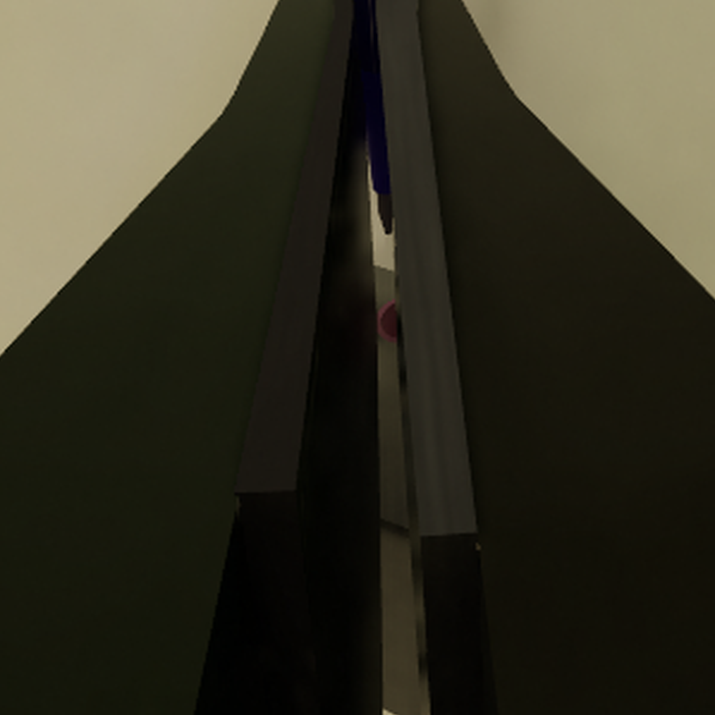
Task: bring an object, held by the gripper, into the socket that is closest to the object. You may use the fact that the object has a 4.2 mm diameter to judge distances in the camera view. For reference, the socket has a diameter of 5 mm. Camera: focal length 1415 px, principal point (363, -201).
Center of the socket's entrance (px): (406, 318)
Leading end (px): (388, 232)
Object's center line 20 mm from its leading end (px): (378, 56)
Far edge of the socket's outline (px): (401, 300)
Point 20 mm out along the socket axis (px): (366, 157)
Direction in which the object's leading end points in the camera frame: [0.05, 0.92, 0.38]
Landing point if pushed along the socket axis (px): (404, 297)

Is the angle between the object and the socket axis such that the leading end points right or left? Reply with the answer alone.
Left

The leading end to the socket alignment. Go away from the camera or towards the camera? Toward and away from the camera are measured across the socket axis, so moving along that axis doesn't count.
Towards

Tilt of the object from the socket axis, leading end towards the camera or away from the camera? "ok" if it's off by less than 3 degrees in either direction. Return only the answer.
ok
